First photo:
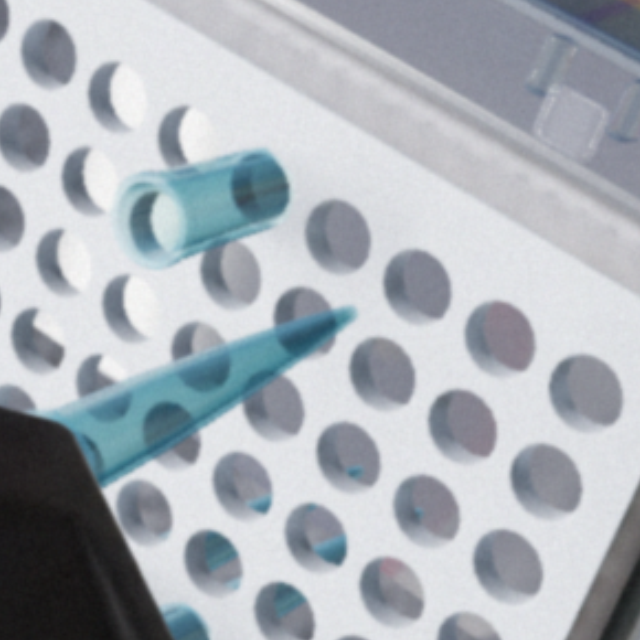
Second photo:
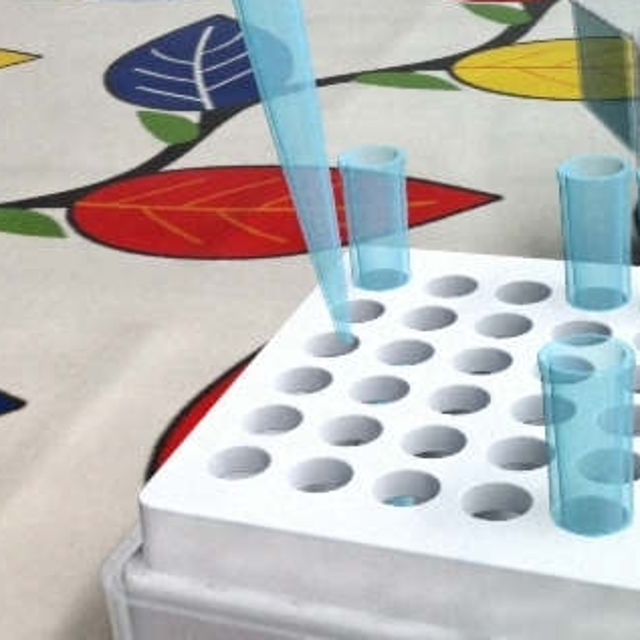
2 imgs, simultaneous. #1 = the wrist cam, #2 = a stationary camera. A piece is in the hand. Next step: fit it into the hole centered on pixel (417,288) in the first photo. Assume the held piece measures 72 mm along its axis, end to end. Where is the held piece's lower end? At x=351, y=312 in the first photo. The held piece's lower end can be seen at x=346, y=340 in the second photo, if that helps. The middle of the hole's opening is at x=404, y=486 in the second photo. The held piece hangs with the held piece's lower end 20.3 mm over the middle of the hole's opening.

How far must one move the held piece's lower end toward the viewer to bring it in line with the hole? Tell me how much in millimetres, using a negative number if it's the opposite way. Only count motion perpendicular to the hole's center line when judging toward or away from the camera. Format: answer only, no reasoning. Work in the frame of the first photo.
-5.7

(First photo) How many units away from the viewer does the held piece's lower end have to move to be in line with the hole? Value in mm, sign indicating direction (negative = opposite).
+5.7

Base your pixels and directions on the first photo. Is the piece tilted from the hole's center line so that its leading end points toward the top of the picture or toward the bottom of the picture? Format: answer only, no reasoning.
up

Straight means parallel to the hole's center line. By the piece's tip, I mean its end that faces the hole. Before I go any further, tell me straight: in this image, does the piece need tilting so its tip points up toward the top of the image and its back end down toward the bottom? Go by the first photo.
No

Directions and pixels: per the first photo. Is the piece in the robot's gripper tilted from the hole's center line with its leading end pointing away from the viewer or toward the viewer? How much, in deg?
away, 7 degrees

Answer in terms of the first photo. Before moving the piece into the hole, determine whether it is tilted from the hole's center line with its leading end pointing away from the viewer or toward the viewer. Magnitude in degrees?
away, 7 degrees
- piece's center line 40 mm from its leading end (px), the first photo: x=129, y=423
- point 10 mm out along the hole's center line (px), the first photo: x=363, y=307
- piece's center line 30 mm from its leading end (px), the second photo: x=285, y=82
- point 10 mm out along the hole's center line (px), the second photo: x=399, y=409
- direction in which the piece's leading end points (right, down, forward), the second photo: [0.25, 0.91, 0.34]
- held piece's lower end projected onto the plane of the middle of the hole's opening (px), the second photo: x=359, y=500
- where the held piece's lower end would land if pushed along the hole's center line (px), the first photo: x=462, y=272
